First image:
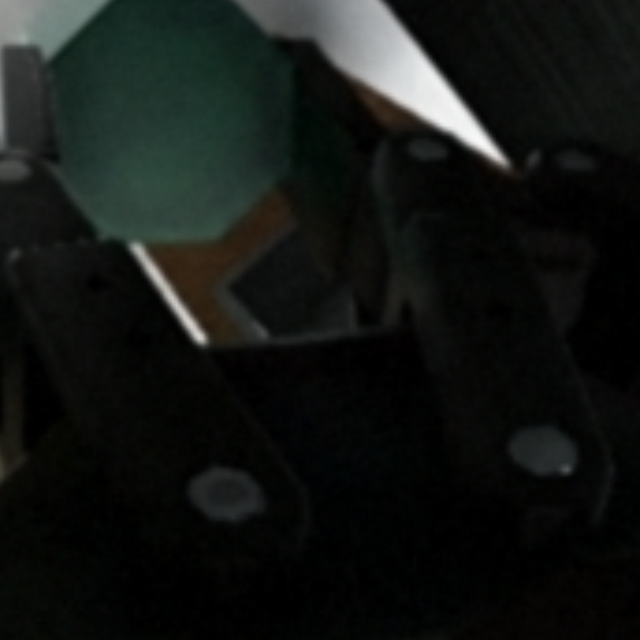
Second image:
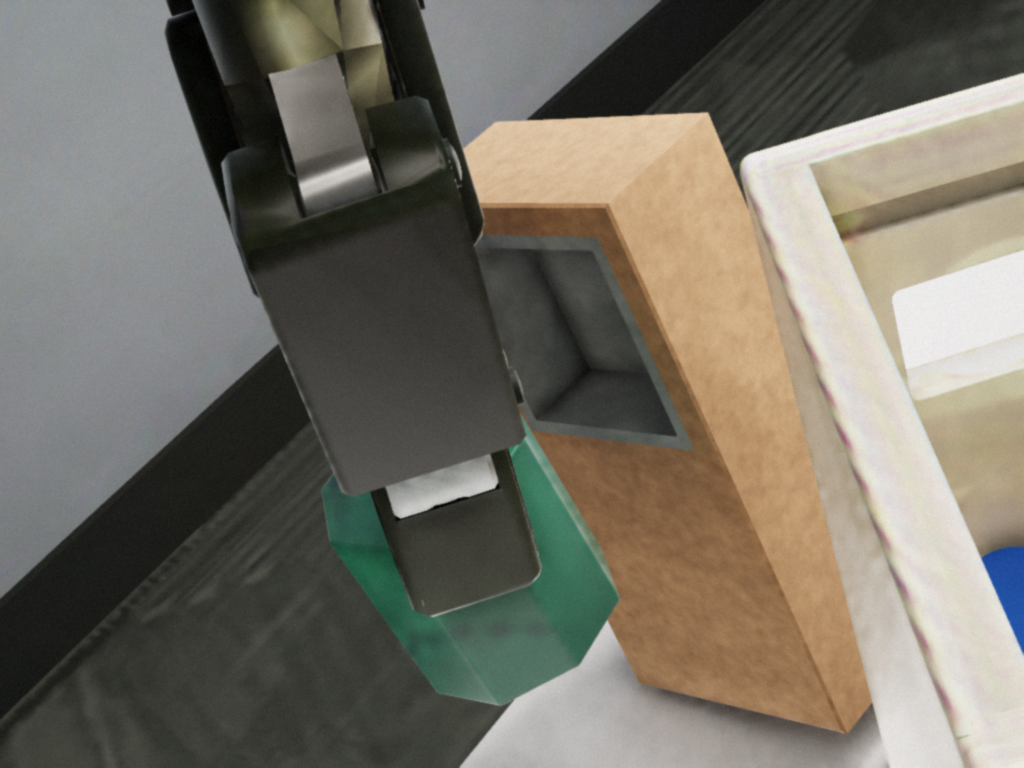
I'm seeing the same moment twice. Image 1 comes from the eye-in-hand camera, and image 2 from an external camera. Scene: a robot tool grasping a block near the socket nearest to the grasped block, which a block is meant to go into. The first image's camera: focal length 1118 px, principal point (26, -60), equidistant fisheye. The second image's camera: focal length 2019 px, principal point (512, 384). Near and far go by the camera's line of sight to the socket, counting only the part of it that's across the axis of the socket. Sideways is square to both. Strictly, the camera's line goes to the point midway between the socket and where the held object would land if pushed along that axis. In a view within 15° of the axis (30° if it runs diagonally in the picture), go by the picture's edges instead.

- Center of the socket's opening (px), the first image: (355, 263)
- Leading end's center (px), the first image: (225, 167)
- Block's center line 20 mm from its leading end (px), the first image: (144, 84)
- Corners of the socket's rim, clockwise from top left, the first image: (225, 287), (384, 149), (505, 230), (315, 400)
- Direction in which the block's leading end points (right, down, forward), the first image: [0.69, 0.71, 0.11]
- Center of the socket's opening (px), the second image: (562, 340)
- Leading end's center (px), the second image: (523, 467)
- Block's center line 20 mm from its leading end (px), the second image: (465, 549)
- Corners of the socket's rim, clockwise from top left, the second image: (449, 247), (592, 250), (678, 436), (535, 420)
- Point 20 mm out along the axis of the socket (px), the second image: (494, 404)
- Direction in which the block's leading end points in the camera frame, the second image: [0.51, -0.69, 0.52]
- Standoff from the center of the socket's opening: 25.0 mm
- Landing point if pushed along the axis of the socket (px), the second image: (606, 385)
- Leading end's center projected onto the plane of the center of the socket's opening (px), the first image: (302, 264)
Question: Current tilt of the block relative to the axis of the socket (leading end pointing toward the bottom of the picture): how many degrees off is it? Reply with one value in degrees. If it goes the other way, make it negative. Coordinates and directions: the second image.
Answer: -9
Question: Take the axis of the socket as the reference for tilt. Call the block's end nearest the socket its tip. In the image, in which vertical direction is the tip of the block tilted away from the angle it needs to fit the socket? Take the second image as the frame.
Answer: Up
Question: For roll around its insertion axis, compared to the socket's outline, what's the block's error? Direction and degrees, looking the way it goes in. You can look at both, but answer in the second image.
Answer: Clockwise 3°
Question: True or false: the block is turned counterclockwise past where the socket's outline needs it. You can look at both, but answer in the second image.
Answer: False
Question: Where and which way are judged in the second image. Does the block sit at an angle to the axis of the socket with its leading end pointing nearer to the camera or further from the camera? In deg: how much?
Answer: Further, 1 deg
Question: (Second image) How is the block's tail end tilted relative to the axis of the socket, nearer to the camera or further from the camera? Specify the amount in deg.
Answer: Nearer, 1 deg
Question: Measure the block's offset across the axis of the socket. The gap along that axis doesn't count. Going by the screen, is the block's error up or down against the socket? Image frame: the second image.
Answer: The error is down on the screen.
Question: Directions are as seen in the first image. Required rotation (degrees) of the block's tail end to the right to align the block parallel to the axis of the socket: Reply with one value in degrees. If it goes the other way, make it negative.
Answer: 6
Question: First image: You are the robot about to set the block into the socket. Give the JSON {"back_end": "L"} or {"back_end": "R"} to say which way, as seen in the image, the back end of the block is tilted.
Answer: {"back_end": "L"}
